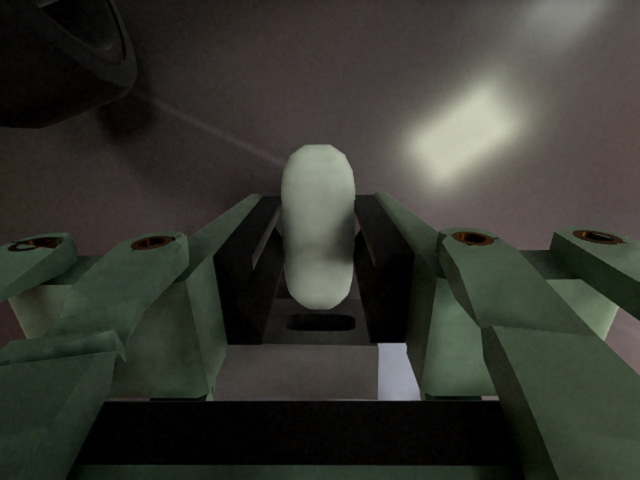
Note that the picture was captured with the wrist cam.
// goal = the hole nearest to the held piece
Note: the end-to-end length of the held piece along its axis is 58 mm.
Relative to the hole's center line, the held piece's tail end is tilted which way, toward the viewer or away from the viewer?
Toward
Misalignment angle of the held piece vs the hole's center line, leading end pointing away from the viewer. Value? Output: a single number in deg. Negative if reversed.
6
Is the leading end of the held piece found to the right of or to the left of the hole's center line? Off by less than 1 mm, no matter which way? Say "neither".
neither
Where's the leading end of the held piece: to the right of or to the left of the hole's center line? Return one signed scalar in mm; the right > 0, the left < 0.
-0.1
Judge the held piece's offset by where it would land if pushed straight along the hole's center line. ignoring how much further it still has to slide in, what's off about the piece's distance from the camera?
it's too far
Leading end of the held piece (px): [319, 307]
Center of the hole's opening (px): [319, 322]
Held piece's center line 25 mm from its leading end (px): [318, 243]
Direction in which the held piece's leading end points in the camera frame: [0.01, 0.96, 0.28]
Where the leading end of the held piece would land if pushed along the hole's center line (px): [319, 315]
